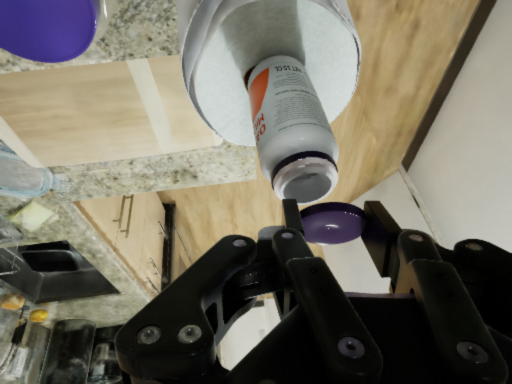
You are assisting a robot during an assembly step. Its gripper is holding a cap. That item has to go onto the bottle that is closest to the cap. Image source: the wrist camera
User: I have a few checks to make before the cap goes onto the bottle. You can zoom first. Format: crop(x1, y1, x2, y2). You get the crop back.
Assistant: crop(240, 110, 400, 270)
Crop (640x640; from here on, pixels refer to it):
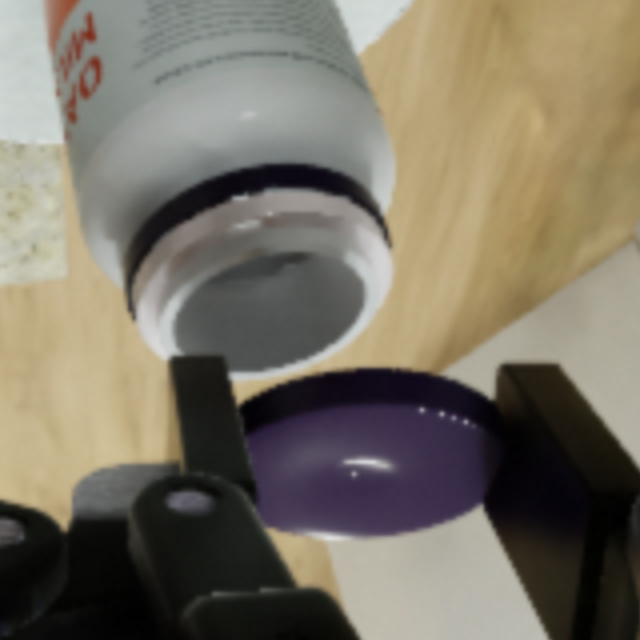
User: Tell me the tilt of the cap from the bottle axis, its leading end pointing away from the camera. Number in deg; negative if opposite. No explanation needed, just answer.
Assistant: -0.2
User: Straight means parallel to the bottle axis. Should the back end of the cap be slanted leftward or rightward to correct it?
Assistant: It should be slanted rightward.
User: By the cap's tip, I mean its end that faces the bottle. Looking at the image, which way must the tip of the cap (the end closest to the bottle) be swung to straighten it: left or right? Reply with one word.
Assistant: left
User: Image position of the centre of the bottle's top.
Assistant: [269, 317]
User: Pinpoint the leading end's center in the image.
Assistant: [356, 444]
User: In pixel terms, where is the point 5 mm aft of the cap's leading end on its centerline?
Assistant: [359, 478]
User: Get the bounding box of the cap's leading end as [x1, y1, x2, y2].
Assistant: [211, 366, 507, 509]
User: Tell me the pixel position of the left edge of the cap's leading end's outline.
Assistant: [213, 460]
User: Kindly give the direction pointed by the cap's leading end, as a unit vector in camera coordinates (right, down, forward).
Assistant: [0.04, -0.82, 0.56]
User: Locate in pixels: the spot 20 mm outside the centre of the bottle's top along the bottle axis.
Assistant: [302, 434]
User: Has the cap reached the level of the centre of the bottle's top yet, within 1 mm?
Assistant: No
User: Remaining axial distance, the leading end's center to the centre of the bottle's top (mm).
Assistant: 23.2 mm
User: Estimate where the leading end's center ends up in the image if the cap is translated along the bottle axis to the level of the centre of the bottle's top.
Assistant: [313, 307]
